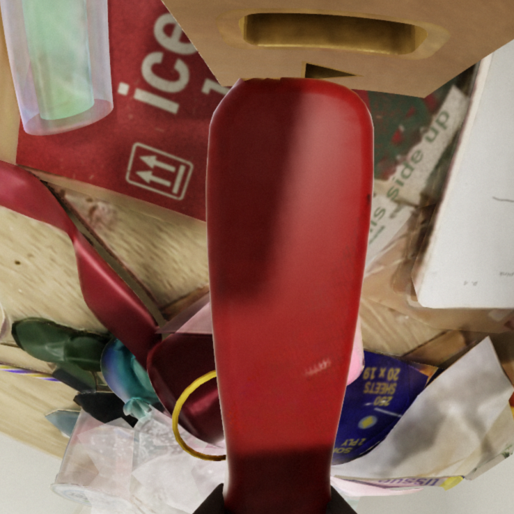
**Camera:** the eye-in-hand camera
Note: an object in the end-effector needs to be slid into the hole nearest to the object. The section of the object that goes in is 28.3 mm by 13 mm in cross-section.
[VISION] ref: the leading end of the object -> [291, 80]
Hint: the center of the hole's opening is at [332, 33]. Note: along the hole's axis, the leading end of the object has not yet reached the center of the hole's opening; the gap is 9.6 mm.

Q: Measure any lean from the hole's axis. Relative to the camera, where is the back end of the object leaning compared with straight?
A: Away from the camera

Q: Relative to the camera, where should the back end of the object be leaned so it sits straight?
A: Toward the camera

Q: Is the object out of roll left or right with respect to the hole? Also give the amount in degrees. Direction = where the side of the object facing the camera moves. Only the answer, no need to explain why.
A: Right, 11°

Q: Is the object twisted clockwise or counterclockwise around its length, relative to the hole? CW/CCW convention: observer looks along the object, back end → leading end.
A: Clockwise

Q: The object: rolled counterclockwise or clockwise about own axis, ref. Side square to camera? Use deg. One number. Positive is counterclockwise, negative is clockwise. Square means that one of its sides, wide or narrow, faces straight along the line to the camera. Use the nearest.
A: -11

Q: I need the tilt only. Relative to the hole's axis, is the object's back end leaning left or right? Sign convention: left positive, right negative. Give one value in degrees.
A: 1

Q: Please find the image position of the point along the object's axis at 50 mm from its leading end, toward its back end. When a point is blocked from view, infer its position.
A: [282, 347]

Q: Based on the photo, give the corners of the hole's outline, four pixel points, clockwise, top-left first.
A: [235, 13], [434, 28], [409, 57], [246, 46]

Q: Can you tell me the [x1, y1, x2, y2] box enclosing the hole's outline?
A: [235, 13, 434, 57]

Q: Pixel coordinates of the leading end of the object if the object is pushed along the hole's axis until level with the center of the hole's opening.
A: [293, 31]

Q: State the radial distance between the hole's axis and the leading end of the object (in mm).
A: 6.7 mm
